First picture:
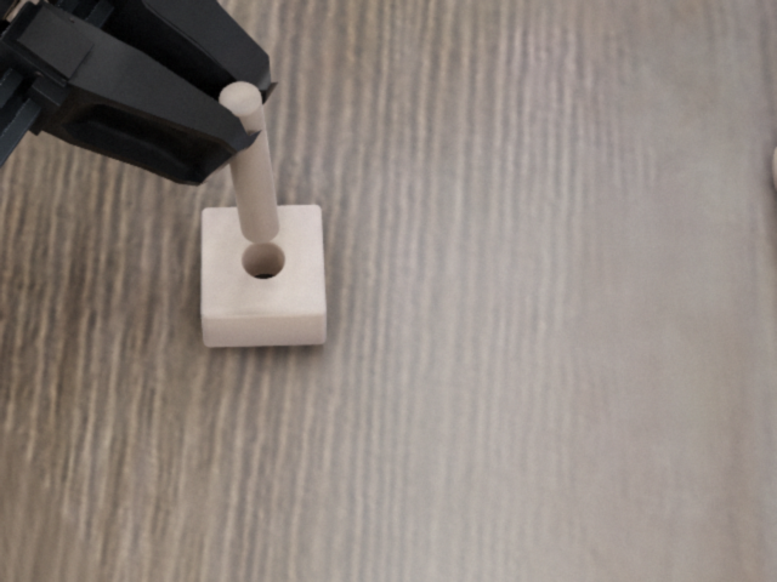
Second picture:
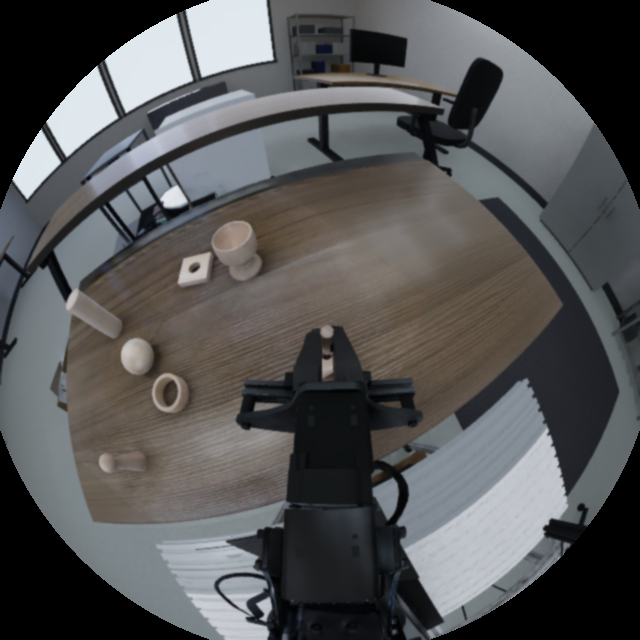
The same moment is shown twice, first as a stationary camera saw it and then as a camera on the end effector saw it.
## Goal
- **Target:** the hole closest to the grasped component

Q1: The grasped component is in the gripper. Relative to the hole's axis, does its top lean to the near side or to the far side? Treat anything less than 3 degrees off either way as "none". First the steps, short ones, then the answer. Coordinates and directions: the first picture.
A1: Leading end at (260, 227)
30 mm back along its center line: (250, 151)
If it were straight, that would be at (257, 154)
The difference has a component of 3.7 px to the far side
At about 3.87 px/mm, that's 3.7 / 3.87 = 1.0 mm
Its top leans asin(1.0 / 30) = 2° that way, so its leading end points to the near side
=> none
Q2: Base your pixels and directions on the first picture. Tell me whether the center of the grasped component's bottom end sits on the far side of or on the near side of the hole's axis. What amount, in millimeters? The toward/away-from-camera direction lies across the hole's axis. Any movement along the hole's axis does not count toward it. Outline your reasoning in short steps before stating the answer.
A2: The first picture: leading end at (260, 227), hole at (263, 259)
The second picture: leading end at (327, 349), hole at (326, 354)
Let g be the gap along the axis, d the offset away from the first picture's camera, and s the offset to the right in the first picture
s ≈ -0.4 mm
In the first picture it looks 7.3 mm out along the axis: 0.51 g + 0.86 d = 7.3
In the second picture it looks 3.9 mm out along the axis: 0.28 g - 0.48 d + 0.83 s = 3.9
Solving: g = 14.7 mm, d = -0.2 mm
=> 0.2 mm to the near side
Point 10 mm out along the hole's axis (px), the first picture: (262, 237)
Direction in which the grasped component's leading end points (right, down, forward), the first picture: [0.02, 0.52, 0.85]
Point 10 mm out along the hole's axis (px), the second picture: (326, 351)
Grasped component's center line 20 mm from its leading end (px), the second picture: (327, 343)
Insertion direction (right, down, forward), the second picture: [0.03, 0.42, 0.91]
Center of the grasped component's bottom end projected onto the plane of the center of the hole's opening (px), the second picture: (327, 354)
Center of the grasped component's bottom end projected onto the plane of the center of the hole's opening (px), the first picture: (261, 260)
